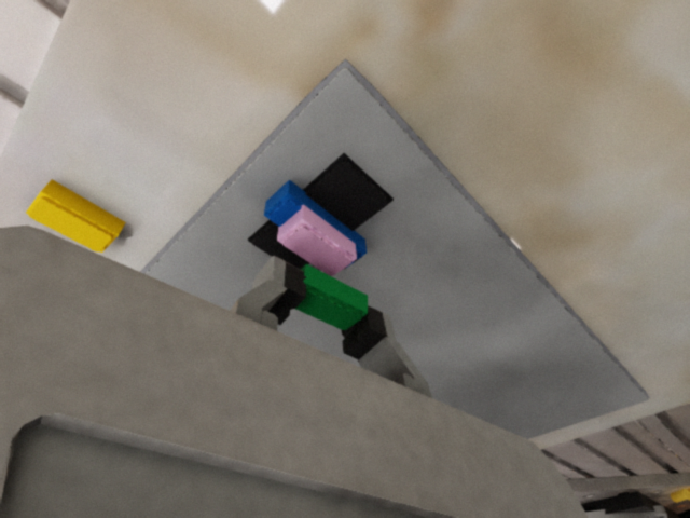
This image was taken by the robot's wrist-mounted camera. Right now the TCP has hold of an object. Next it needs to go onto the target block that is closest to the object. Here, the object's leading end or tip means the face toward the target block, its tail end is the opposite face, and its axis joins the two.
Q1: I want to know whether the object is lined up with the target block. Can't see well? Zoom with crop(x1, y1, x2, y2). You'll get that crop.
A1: crop(270, 210, 420, 360)
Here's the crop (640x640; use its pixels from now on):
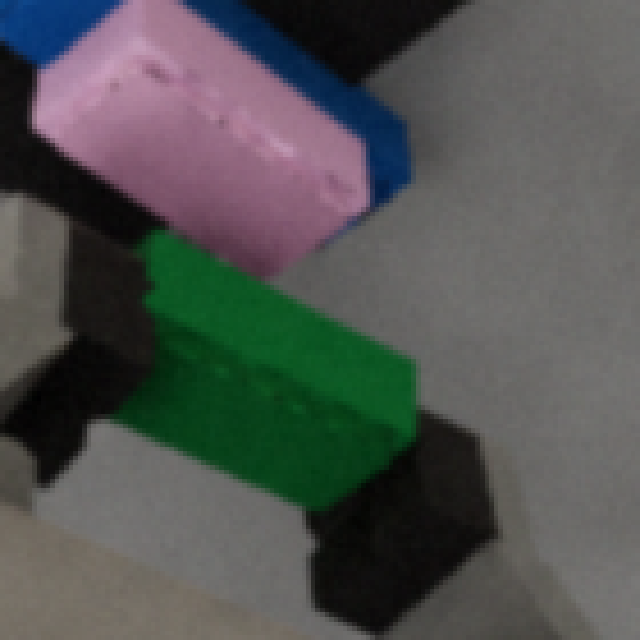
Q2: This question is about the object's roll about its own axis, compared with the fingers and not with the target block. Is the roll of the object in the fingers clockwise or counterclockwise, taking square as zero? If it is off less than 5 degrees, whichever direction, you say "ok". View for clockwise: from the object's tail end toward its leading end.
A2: ok
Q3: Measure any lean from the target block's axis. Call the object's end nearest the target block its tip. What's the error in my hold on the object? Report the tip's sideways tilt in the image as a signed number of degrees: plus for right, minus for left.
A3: 5°
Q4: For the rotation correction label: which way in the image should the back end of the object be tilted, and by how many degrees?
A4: Right, 5°
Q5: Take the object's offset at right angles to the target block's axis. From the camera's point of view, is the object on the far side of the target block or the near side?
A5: The far side
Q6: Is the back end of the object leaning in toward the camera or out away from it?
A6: away
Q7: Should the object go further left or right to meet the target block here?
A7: left
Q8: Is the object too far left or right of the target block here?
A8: right
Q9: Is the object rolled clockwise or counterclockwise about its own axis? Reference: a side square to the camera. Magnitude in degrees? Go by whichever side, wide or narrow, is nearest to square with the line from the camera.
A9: 31 degrees clockwise
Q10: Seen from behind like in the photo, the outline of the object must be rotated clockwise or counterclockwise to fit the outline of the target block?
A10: clockwise
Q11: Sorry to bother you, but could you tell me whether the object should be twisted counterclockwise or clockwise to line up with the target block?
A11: Clockwise
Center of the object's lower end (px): x=246, y=337
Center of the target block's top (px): x=206, y=182
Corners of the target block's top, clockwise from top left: x=42, y=141, x=141, y=60, x=358, y=220, x=261, y=288
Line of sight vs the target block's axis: 43 degrees
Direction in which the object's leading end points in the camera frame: [0.05, -0.73, 0.69]
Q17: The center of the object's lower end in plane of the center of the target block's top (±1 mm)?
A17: No
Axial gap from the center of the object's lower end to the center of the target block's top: 0.86 cm
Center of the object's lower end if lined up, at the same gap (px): x=205, y=244
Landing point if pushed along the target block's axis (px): x=245, y=275
